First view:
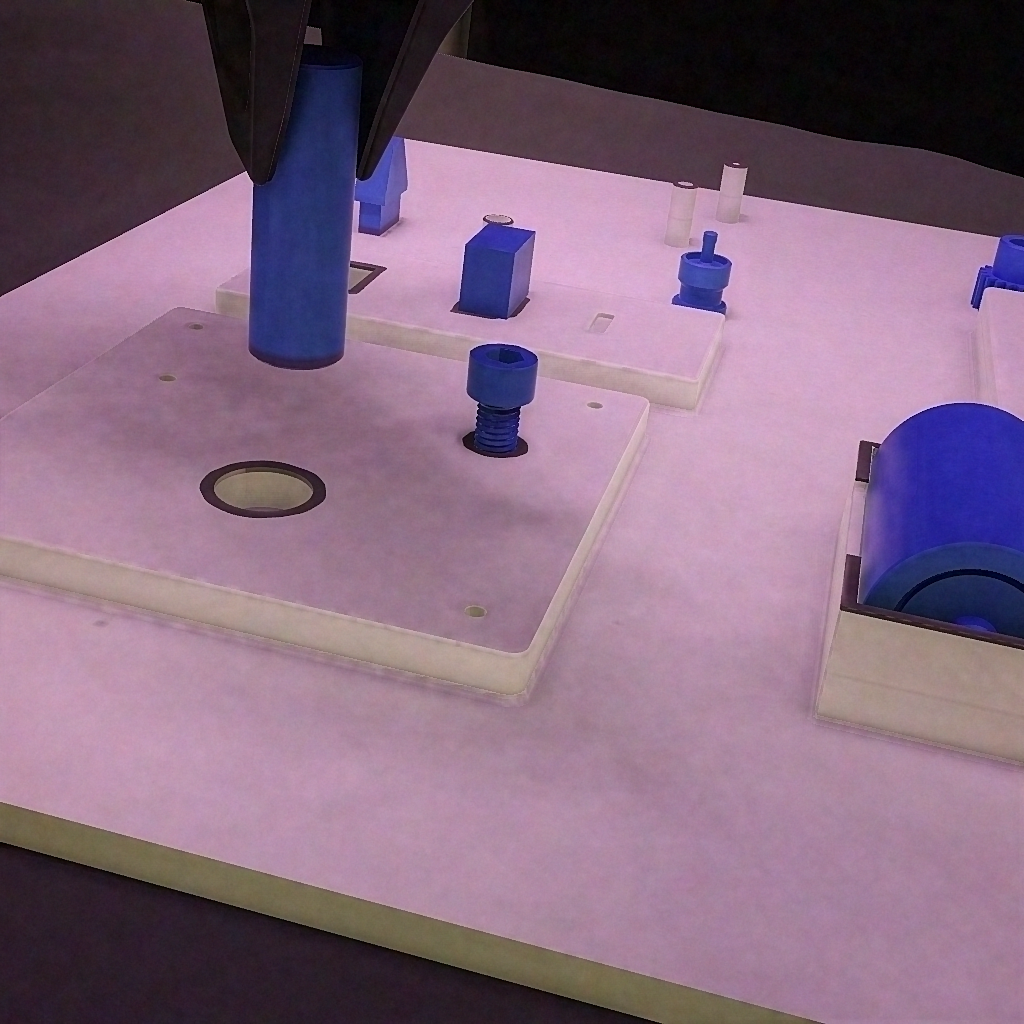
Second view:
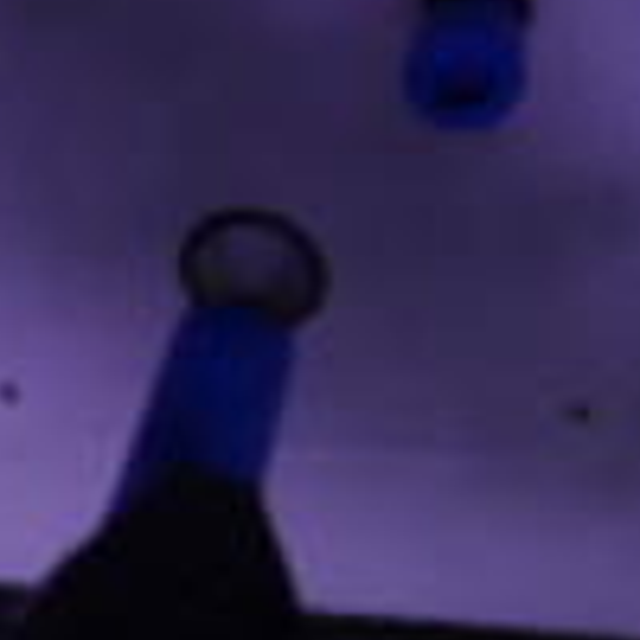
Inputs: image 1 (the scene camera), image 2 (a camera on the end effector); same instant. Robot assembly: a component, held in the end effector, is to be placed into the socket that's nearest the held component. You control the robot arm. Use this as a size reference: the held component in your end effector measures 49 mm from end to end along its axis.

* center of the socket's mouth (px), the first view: (263, 488)
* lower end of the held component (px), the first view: (296, 352)
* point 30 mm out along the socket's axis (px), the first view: (268, 326)
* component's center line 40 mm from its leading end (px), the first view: (307, 115)
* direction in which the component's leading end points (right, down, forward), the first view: [-0.12, 0.87, 0.47]
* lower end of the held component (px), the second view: (233, 348)
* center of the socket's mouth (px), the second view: (252, 275)
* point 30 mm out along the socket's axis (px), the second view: (205, 405)
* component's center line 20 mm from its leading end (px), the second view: (200, 453)
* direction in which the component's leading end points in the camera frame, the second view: [0.25, -0.63, 0.74]
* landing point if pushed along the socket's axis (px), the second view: (269, 246)
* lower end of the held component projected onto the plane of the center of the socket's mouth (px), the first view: (291, 481)
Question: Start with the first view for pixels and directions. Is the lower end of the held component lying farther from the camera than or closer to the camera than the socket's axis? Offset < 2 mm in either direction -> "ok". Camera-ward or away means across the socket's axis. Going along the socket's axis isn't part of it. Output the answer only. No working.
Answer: farther
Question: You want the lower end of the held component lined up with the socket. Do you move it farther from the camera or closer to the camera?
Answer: closer
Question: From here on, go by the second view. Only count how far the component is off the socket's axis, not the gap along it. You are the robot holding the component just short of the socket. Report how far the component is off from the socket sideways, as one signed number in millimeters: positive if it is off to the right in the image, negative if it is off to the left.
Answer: +1 mm
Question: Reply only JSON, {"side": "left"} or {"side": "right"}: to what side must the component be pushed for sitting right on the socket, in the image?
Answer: {"side": "left"}
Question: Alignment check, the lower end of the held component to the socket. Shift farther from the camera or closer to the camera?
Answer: farther
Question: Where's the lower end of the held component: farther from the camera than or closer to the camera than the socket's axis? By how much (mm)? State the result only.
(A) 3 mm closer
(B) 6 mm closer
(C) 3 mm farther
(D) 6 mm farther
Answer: B
